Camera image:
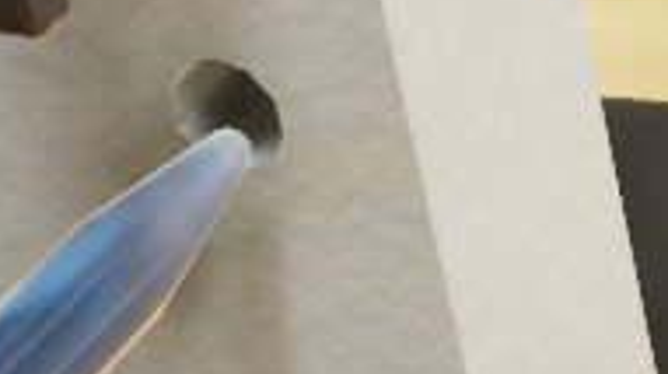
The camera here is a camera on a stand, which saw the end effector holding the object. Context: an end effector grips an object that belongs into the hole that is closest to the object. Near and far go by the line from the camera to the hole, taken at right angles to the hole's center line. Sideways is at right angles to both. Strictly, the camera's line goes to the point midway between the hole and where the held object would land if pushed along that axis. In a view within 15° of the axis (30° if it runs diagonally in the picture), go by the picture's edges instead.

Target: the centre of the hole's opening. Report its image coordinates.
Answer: [225, 114]
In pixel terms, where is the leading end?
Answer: [232, 148]
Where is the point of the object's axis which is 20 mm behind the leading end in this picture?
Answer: [117, 273]
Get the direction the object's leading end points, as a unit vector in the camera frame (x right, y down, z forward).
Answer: [0.43, -0.54, 0.72]
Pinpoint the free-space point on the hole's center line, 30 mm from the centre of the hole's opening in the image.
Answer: [48, 302]
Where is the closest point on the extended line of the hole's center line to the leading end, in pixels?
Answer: [201, 140]
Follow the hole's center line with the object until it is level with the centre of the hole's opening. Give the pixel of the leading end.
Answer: [256, 122]
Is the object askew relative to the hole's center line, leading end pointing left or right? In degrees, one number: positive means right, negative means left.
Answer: 0
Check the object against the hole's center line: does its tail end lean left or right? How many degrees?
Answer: 0°
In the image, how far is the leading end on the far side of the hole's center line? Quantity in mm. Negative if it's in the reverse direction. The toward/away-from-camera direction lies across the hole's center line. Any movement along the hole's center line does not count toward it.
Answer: -1.8
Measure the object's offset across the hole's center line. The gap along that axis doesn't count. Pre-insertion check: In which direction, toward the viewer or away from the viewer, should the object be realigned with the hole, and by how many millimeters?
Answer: Away from the viewer, 1.8 mm
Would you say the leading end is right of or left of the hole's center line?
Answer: right
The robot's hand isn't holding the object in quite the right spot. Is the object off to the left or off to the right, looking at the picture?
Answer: It's off to the right.
